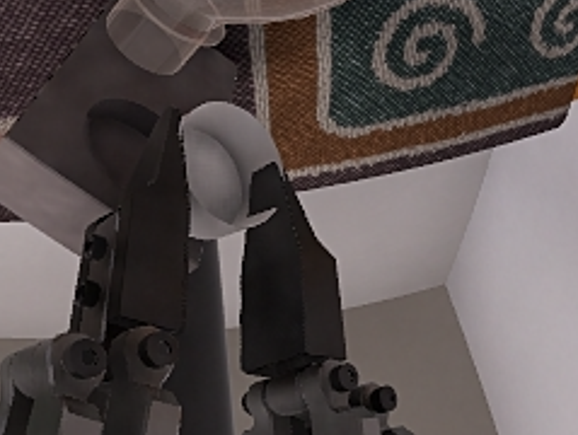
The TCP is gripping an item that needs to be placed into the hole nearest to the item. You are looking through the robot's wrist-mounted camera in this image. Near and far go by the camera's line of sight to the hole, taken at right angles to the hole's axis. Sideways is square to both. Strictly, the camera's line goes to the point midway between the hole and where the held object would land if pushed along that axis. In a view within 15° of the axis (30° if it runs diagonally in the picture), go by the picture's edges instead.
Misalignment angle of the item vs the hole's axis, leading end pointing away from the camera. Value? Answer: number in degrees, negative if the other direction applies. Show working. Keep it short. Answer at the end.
Leading end at (196, 181)
10 mm back along its center line: (220, 169)
If it were straight, that would be at (220, 159)
The difference has a component of 5.7 px nearer to the camera
At about 2.22 px/mm, that's 5.7 / 2.22 = 2.6 mm
Its tail end leans asin(2.6 / 10) = 15° that way, so its leading end points further from the camera
=> 15
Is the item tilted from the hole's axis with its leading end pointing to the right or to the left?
Left
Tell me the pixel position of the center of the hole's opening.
(141, 148)
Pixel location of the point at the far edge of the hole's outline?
(169, 124)
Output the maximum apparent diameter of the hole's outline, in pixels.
129 px
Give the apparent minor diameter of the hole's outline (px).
79 px
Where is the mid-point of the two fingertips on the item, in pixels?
(219, 132)
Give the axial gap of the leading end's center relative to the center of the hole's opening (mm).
7.0 mm
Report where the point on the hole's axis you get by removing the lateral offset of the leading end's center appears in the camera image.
(155, 133)
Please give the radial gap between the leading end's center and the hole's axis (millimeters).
16.7 mm
